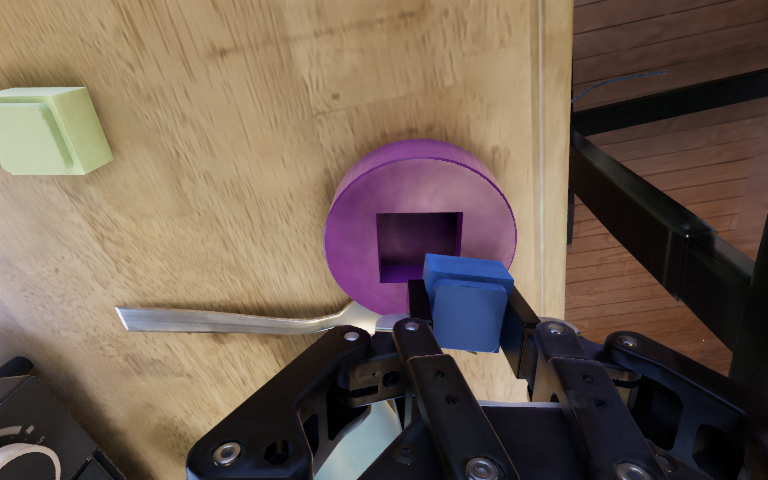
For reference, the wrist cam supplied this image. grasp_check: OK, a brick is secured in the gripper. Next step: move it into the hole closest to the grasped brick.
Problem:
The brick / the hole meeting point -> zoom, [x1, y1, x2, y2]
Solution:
[330, 130, 570, 370]
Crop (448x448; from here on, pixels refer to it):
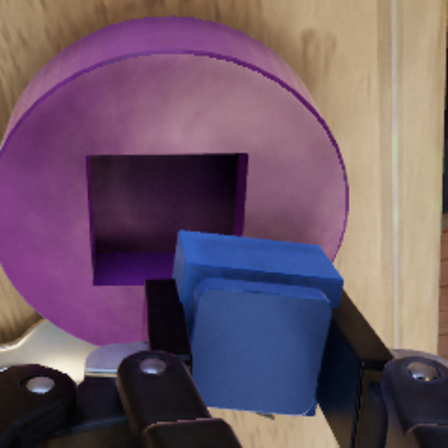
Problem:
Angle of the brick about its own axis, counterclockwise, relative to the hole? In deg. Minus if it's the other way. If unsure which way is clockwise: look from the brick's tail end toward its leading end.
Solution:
-8
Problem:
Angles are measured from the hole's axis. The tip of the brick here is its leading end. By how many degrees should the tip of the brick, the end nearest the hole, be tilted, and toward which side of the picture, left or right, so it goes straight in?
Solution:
3° to the right
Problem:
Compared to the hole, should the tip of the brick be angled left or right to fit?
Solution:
Right.
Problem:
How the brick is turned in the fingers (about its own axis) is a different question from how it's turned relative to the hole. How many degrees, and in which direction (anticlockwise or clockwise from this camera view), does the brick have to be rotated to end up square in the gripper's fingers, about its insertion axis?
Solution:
5°, anticlockwise
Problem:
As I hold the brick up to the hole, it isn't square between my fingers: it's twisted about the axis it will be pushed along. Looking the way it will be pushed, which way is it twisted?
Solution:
Clockwise
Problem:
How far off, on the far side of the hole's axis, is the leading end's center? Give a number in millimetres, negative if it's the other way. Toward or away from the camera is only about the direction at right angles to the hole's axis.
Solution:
17
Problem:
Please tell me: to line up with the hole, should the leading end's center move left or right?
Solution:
left
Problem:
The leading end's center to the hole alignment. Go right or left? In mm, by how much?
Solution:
14 mm left
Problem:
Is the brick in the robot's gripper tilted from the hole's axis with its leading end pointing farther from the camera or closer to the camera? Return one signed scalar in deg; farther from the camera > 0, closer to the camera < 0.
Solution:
12
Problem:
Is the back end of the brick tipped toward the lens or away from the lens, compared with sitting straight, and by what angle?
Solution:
Toward the lens, 12°
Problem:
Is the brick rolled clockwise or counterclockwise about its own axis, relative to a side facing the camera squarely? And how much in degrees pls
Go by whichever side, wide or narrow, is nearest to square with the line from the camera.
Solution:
27° clockwise
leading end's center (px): [238, 302]
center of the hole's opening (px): [166, 223]
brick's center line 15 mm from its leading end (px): [249, 333]
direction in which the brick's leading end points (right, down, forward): [0.02, -0.31, 0.95]
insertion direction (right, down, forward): [0.03, -0.51, 0.86]
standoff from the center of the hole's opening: 11 mm
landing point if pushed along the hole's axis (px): [232, 273]
